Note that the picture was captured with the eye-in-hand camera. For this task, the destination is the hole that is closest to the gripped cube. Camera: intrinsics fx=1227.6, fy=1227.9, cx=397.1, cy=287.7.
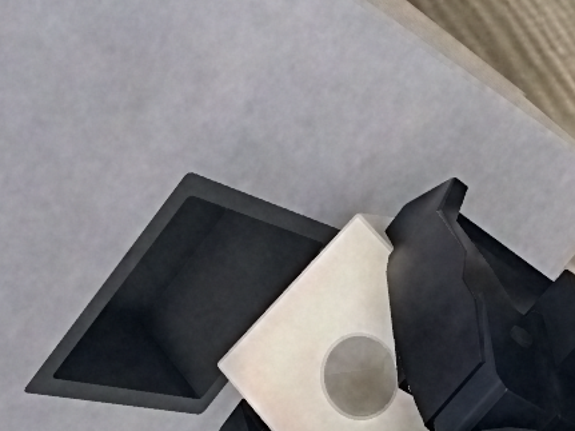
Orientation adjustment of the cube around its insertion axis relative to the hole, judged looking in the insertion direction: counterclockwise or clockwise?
clockwise

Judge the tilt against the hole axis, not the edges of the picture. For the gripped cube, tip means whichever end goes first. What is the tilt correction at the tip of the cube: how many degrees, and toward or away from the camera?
12° away from the camera

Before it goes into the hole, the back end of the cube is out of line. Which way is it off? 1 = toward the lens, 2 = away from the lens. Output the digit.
2

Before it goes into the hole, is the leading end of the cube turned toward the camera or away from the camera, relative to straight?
toward

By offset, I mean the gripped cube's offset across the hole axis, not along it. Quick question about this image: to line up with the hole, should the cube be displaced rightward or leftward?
It should be displaced leftward.

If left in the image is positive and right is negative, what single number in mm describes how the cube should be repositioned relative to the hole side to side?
+16 mm

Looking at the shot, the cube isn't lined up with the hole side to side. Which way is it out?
Right

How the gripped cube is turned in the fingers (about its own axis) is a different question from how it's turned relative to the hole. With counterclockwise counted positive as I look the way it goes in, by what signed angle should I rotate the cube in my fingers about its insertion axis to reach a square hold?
8°
